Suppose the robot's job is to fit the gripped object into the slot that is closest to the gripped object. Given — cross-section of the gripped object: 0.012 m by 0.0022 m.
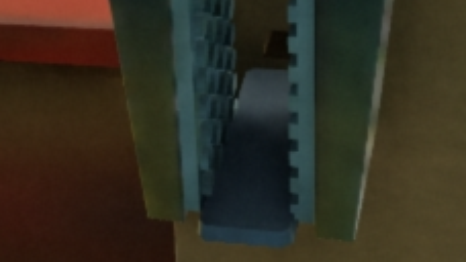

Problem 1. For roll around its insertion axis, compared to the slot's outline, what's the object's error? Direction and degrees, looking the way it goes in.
Counterclockwise 2.8°
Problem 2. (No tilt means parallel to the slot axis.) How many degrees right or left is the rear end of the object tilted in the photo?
1.8° right.
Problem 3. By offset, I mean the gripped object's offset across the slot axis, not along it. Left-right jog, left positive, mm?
-2.2 mm
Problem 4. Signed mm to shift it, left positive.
-2.2 mm
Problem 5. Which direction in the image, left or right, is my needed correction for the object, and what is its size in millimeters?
Right, 2.2 mm
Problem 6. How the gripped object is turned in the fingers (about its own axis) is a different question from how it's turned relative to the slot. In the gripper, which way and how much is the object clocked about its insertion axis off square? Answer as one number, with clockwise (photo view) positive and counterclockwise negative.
-3.0°
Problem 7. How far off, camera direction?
2.6 mm too far from the camera.
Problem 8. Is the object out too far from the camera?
Yes
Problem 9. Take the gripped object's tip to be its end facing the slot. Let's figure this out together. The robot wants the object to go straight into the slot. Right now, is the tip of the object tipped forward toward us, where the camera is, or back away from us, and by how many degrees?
Forward toward us, 4.7 degrees.
